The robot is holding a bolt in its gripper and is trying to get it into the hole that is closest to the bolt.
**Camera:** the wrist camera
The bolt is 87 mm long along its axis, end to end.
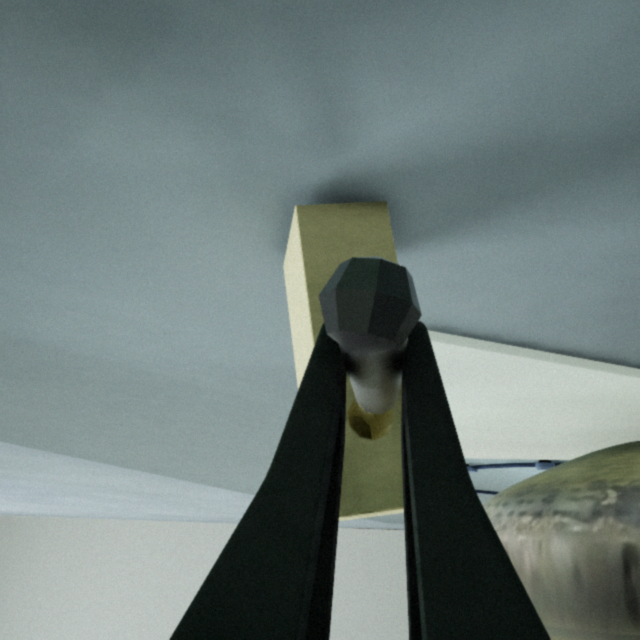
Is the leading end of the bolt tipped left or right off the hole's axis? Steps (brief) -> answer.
Leading end at (377, 392)
50 mm back along its center line: (373, 351)
If it were straight, that would be at (436, 328)
The difference has a component of 62.1 px left
At about 5.48 px/mm, that's 62.1 / 5.48 = 11.3 mm
Its rear end leans asin(11.3 / 50) = 13° that way, so its leading end points right
So: right
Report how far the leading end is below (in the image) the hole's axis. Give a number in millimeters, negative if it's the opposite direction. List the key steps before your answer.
Leading end at (377, 392), hole at (371, 416)
Gap along the axis ≈ 18.2 mm
Pushed straight in, it lands at (362, 407)
Its miss has a component of 8.7 px up in the image
Scale that way ≈ 3.58 px/mm
Offset = 8.7 / 3.58 = 2.4 mm
So: -2.4
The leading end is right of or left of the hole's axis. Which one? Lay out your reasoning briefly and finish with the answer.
Leading end at (377, 392), hole at (371, 416)
Gap along the axis ≈ 18.2 mm
Pushed straight in, it lands at (362, 407)
Its miss has a component of 8.0 px left
Scale that way ≈ 3.56 px/mm
Offset = 8.0 / 3.56 = 2.2 mm
So: left
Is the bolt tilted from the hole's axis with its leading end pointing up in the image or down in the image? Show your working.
Leading end at (377, 392)
50 mm back along its center line: (373, 351)
If it were straight, that would be at (436, 328)
The difference has a component of 22.6 px down in the image
At about 5.35 px/mm, that's 22.6 / 5.35 = 4.2 mm
Its rear end leans asin(4.2 / 50) = 5° that way, so its leading end points up in the image
So: up
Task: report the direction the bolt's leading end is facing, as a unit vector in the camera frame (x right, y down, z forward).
[0.10, 0.25, 0.96]
